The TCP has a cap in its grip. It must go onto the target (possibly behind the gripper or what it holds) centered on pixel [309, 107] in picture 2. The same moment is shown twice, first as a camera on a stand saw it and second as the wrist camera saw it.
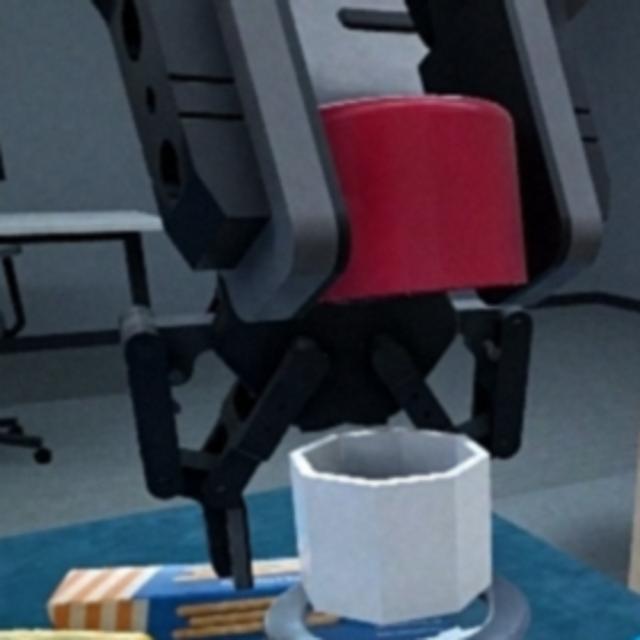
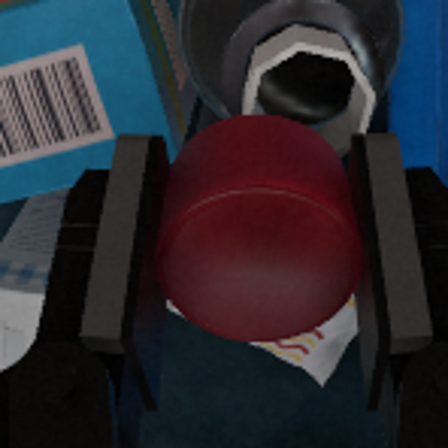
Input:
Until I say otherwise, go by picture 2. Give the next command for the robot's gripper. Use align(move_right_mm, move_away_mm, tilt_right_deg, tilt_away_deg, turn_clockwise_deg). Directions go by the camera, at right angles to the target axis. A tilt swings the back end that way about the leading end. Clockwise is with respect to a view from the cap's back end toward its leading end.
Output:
align(10.4, -8.7, 1, -9, 0)
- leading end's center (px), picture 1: (412, 292)
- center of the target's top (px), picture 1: (389, 453)
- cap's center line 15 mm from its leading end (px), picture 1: (397, 168)
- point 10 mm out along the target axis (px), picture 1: (385, 372)
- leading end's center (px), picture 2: (258, 194)
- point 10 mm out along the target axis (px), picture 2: (313, 123)
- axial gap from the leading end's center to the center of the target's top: 1.75 cm
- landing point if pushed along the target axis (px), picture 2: (257, 158)
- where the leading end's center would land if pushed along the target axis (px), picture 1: (418, 425)
